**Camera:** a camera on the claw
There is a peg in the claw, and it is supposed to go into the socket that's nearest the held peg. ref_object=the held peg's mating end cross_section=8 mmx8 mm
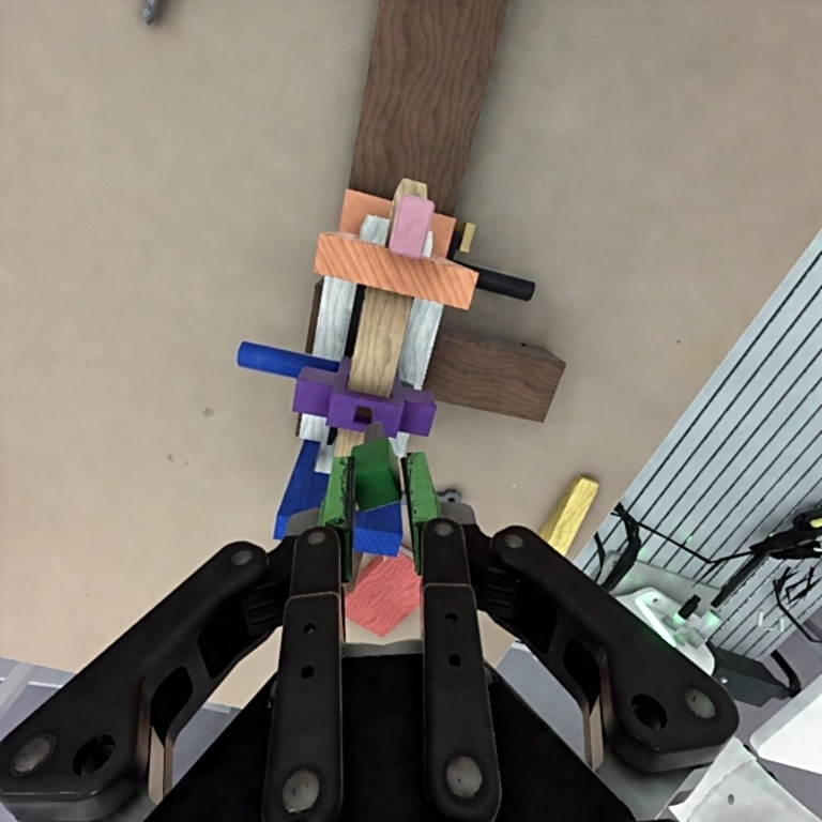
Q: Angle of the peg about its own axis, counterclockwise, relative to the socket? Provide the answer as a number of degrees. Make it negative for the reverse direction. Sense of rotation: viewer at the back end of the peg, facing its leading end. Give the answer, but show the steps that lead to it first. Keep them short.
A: Across its leading end, its midline runs from (369, 429) to (382, 425)
Matched to the socket, that would run from (369, 426) to (382, 428)
So it's rolled about 30° counterclockwise
So: 30
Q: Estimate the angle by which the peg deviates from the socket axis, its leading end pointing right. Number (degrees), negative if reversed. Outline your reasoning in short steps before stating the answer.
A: Leading end at (375, 427)
50 mm back along its center line: (374, 487)
If it were straight, that would be at (374, 488)
The difference has a component of 0.4 px right
At about 2.87 px/mm, that's 0.4 / 2.87 = 0.1 mm
Its back end leans asin(0.1 / 50) = 0° that way
So: 0
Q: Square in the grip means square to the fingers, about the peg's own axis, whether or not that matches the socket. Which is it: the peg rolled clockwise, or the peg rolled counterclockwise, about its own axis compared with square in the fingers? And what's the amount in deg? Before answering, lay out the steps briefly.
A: Across its leading end, its midline runs from (369, 429) to (382, 425)
Square in the fingers, that would run from (369, 427) to (382, 427)
So it's rolled about 17° counterclockwise
So: 17° counterclockwise
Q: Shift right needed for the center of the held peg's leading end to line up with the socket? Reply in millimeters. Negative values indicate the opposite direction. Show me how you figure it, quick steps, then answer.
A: Leading end at (375, 427), socket at (364, 416)
Gap along the axis ≈ 16.9 mm
Pushed straight in, it lands at (376, 413)
Its miss has a component of 11.6 px right
Scale that way ≈ 2.03 px/mm
Offset = 11.6 / 2.03 = 5.7 mm
So: -5.7
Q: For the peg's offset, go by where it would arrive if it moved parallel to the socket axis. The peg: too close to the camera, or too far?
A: Too close
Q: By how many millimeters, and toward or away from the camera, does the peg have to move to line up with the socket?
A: 2.0 mm away from the camera.
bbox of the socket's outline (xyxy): [353, 405, 375, 426]
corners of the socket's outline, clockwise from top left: (356, 405), (375, 409), (371, 426), (353, 422)
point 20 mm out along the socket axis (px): (362, 434)
